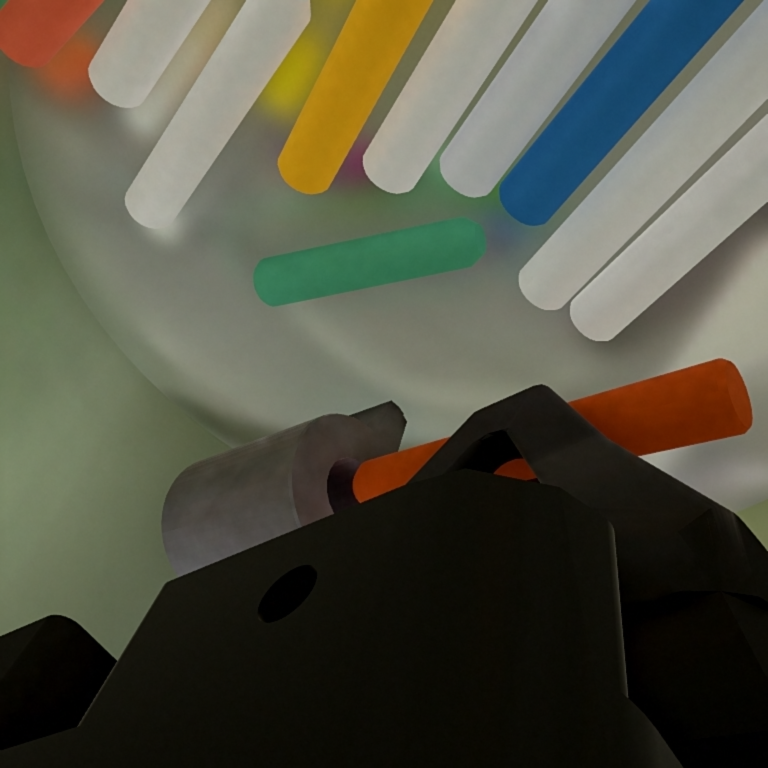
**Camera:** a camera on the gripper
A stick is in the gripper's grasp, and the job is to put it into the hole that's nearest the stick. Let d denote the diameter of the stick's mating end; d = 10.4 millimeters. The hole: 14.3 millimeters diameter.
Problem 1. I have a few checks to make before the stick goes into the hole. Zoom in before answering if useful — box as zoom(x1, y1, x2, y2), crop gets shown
zoom(280, 420, 420, 560)
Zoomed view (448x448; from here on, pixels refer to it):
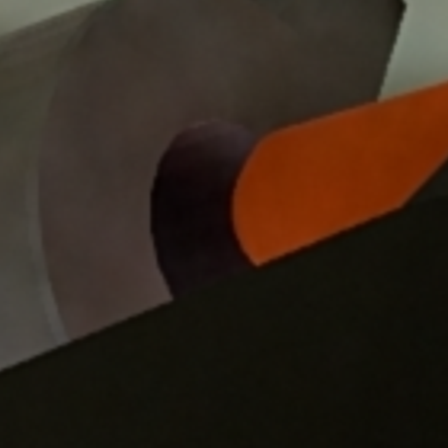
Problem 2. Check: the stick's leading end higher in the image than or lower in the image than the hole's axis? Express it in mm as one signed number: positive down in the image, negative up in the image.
-0.3
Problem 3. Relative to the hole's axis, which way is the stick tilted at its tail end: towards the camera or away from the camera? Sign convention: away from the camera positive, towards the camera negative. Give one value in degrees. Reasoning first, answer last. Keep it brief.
If it were straight, the stick would be seen about 49° from end-on
It's seen about 48° from end-on
Its tail end leans 49 - 48 = 1° towards the camera, so its leading end points away from the camera
=> -1
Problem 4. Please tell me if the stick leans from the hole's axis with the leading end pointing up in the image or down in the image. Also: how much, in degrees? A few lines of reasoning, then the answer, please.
Leading end at (270, 218)
10 mm back along its center line: (392, 187)
If it were straight, that would be at (393, 184)
The difference has a component of 2.5 px down in the image
At about 16.93 px/mm, that's 2.5 / 16.93 = 0.1 mm
Its tail end leans asin(0.1 / 10) = 1° that way, so its leading end points up in the image
=> 1° up
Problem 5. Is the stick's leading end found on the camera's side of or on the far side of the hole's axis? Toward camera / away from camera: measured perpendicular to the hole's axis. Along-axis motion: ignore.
far side
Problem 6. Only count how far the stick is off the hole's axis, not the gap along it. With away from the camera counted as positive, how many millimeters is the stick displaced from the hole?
2.2 mm
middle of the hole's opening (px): (232, 233)
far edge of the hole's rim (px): (305, 214)
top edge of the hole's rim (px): (203, 120)
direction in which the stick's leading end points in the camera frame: [-0.74, 0.27, 0.61]
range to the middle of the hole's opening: 15.0 cm
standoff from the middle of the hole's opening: 1.3 mm
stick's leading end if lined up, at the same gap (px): (248, 229)
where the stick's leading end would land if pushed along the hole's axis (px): (254, 222)
